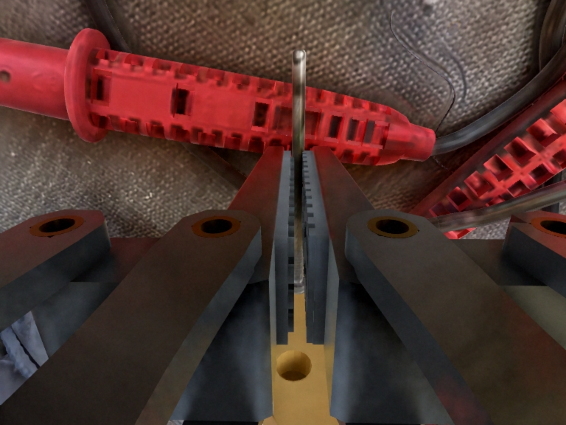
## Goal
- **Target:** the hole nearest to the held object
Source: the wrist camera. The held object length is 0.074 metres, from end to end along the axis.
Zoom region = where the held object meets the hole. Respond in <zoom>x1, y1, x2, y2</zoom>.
<zoom>170, 185, 410, 425</zoom>
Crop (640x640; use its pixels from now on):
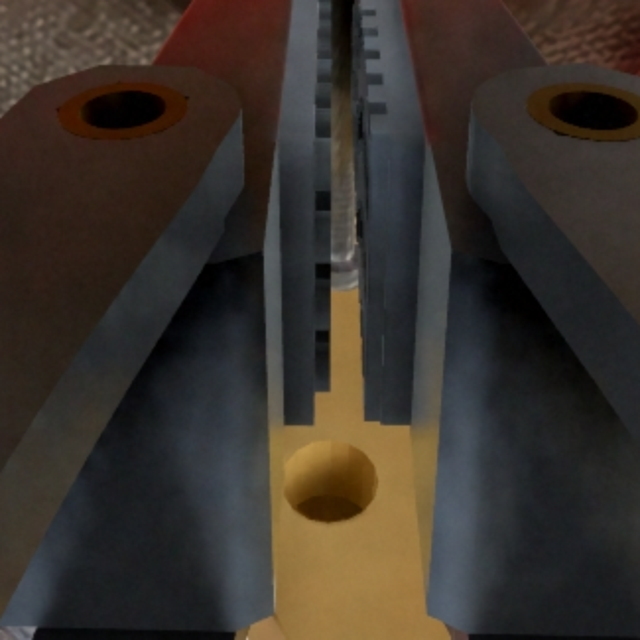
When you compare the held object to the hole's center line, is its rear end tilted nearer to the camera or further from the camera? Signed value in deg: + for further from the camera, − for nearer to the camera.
7
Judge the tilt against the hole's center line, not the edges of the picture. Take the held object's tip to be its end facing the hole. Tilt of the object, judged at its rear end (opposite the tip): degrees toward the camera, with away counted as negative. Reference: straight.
-7°
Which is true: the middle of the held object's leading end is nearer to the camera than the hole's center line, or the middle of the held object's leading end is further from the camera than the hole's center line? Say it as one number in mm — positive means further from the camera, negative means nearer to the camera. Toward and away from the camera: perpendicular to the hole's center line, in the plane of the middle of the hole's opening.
8.4
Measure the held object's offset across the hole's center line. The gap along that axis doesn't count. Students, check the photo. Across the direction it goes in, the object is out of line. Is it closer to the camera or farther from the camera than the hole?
Farther
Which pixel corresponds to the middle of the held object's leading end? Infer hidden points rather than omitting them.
(339, 281)
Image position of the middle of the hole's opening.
(329, 480)
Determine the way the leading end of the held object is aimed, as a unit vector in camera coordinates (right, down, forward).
[0.01, 0.93, 0.38]
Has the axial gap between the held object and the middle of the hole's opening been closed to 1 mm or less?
no
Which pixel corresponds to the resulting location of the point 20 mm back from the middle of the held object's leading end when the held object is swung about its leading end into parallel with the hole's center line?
(344, 149)
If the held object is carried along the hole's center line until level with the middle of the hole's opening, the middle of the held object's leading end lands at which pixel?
(333, 428)
